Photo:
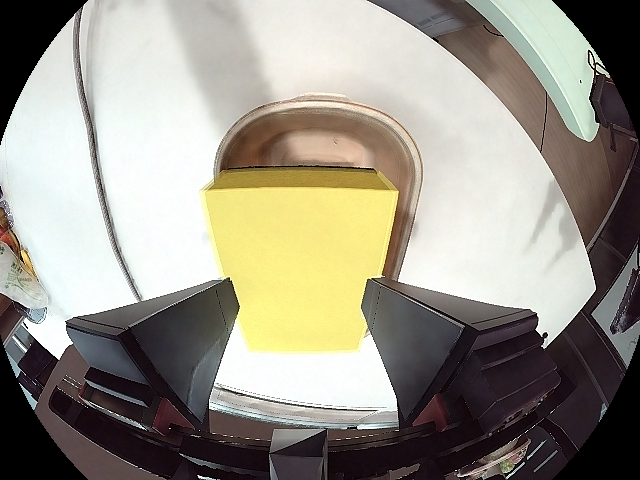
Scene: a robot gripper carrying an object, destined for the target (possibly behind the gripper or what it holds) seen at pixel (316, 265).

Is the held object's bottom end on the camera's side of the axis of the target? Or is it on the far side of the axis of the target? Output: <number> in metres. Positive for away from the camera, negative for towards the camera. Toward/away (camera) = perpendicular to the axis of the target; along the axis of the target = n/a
-0.0118
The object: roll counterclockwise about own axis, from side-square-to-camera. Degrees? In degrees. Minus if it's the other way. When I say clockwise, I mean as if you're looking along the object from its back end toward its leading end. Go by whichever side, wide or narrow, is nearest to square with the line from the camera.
3
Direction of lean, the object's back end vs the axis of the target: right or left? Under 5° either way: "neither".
neither
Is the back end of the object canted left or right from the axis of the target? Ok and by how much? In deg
0°
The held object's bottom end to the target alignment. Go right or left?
Right
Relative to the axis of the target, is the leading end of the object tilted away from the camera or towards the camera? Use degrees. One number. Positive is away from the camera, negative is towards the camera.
-2
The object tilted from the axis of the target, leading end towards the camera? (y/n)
Yes
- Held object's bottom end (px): (302, 256)
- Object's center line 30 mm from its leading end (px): (301, 295)
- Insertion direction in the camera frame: [-0.04, -0.51, 0.86]
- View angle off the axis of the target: 37°
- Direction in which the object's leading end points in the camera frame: [-0.04, -0.54, 0.84]
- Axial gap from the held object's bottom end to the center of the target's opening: 0.0076 m
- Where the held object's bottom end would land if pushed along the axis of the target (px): (303, 249)
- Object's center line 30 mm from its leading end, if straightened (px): (301, 293)
